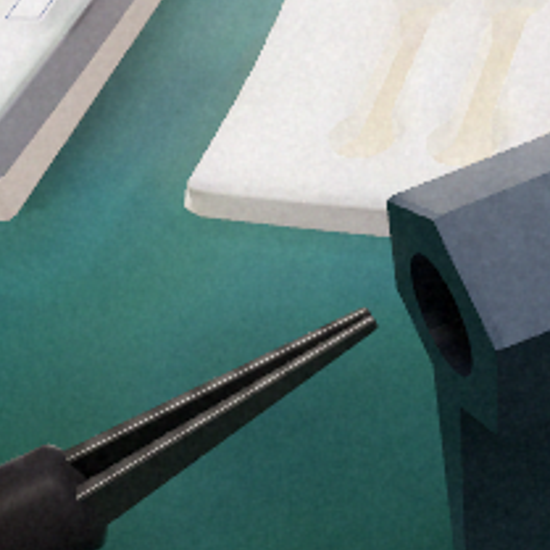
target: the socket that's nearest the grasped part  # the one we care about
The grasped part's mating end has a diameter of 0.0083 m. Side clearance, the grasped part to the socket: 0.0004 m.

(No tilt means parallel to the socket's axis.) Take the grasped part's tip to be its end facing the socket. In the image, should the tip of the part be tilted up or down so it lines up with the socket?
down
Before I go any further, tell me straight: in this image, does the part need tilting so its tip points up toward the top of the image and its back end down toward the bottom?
No
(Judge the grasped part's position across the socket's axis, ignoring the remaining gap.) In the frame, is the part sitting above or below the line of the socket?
Above
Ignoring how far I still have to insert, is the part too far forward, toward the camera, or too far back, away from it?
It's too far forward.
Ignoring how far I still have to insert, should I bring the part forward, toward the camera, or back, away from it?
I should bring it back.
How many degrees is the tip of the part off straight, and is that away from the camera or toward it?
11°, toward the camera
